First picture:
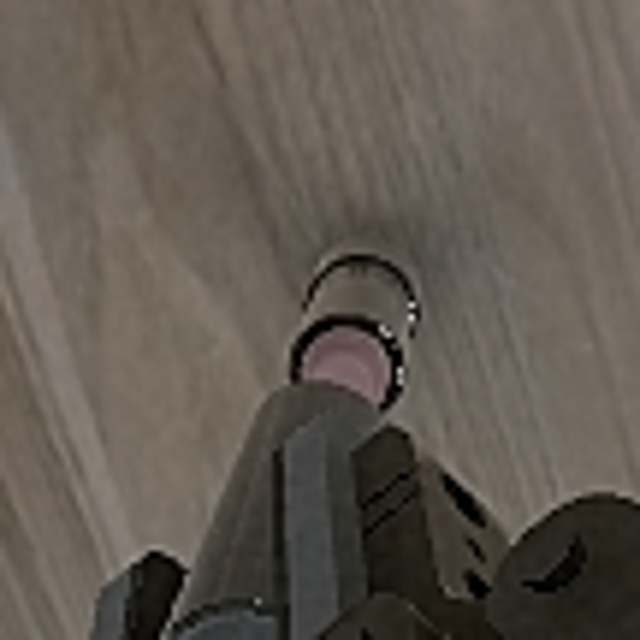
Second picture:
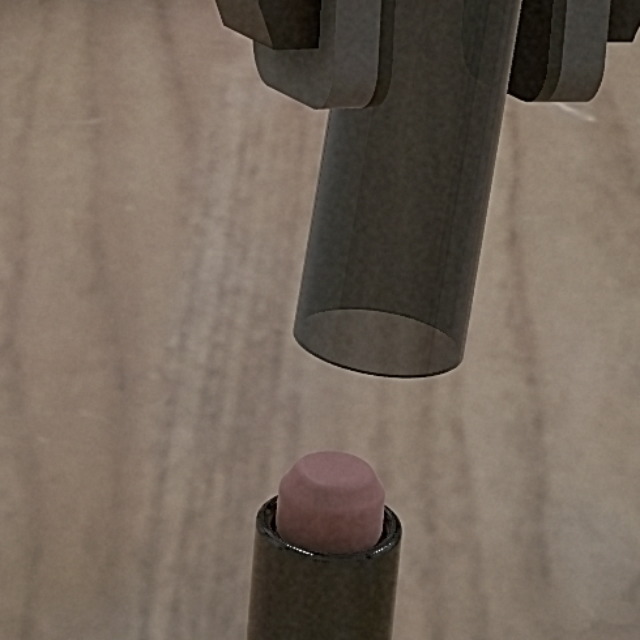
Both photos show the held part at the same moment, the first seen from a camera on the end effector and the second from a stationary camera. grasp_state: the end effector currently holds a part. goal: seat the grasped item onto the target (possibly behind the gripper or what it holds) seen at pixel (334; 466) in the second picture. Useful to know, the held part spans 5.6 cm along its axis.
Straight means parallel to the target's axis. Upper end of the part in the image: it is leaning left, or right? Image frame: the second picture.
right
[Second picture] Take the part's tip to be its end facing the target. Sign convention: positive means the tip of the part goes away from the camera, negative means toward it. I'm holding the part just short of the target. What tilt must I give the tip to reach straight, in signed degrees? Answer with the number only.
5
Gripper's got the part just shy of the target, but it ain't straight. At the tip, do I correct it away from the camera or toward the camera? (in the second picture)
Away
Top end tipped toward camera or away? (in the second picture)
away
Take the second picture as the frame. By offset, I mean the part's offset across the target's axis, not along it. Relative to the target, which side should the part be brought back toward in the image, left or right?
Left
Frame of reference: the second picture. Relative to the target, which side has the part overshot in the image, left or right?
Right
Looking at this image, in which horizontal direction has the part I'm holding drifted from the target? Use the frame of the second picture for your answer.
To the right.
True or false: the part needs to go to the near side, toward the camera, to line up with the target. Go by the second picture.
True
